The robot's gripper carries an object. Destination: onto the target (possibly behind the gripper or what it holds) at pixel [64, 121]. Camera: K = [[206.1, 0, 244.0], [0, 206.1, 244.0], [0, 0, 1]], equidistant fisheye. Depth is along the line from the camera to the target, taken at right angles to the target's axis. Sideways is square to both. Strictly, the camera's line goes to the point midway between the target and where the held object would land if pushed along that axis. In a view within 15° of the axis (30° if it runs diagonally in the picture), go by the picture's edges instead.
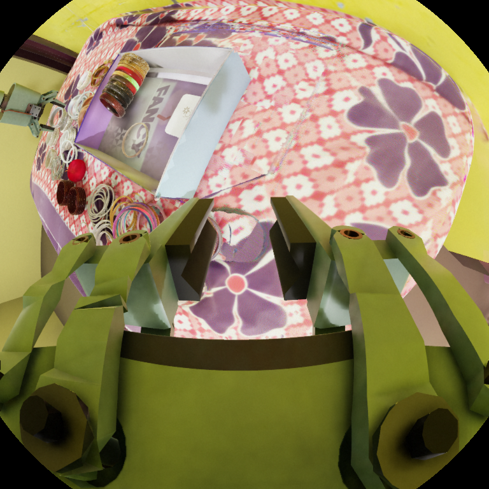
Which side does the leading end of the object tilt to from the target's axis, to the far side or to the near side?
Far side
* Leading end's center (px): (59, 118)
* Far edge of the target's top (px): (61, 121)
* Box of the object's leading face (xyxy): [52, 108, 66, 128]
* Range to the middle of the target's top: 73.2 cm
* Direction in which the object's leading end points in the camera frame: [-0.08, -0.28, 0.96]
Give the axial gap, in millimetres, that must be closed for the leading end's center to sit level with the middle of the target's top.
Unclear at this size: roughly 6 to 80 mm. A closer look would help.
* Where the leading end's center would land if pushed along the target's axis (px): (63, 119)
